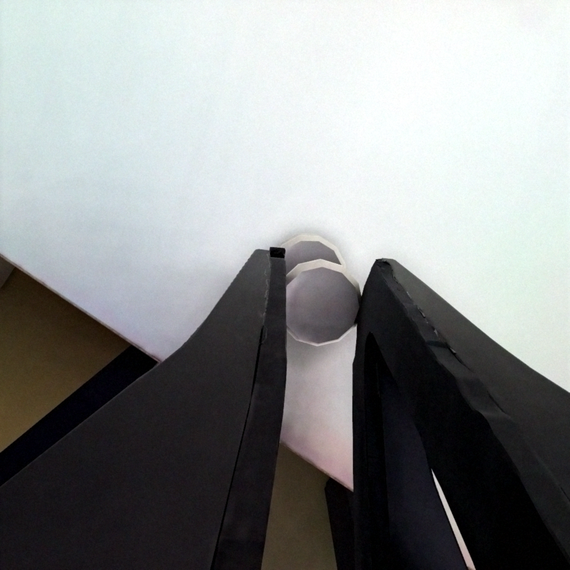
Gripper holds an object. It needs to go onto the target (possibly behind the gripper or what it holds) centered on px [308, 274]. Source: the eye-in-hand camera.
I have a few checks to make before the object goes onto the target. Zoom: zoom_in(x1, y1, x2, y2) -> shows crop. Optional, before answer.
zoom_in(210, 150, 410, 350)
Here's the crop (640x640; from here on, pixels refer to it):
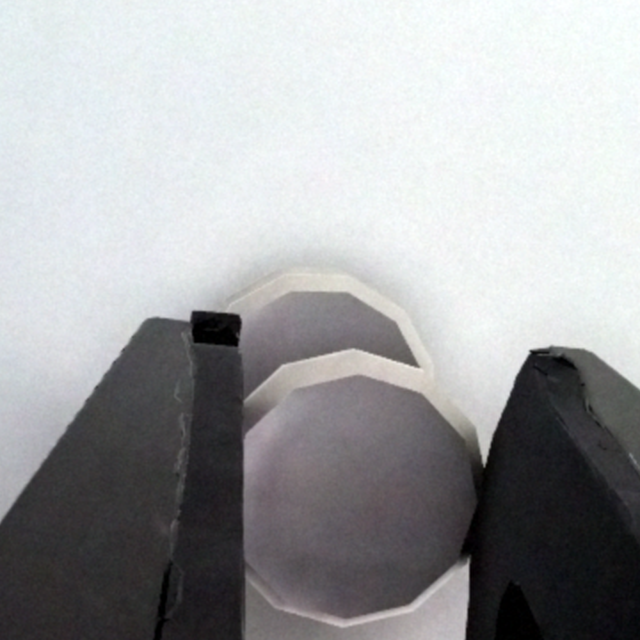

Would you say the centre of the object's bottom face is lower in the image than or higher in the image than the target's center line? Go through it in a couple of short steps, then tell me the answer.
Leading end at [344, 481], target at [316, 397]
Gap along the axis ≈ 9.0 mm
Pushed straight on, it lands at [333, 457]
Its miss has a component of 59.8 px down in the image
Scale that way ≈ 14.91 px/mm
Offset = 59.8 / 14.91 = 4.0 mm
=> lower

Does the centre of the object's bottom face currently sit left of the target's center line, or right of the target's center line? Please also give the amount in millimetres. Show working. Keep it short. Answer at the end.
Leading end at [344, 481], target at [316, 397]
Gap along the axis ≈ 9.0 mm
Pushed straight on, it lands at [333, 457]
Its miss has a component of 18.0 px right
Scale that way ≈ 15.06 px/mm
Offset = 18.0 / 15.06 = 1.2 mm
=> 1.2 mm right

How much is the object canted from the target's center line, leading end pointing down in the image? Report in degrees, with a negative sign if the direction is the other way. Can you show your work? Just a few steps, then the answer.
Leading end at [344, 481]
10 mm back along its center line: [363, 522]
If it were straight, that would be at [359, 515]
The difference has a component of 7.2 px down in the image
At about 18.37 px/mm, that's 7.2 / 18.37 = 0.4 mm
Its rear end leans asin(0.4 / 10) = 2° that way, so its leading end points up in the image
=> -2
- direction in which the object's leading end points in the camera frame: [-0.03, -0.18, 0.98]
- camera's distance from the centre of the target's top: 9.4 cm
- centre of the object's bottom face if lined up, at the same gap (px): [325, 415]
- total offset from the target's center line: 4.2 mm
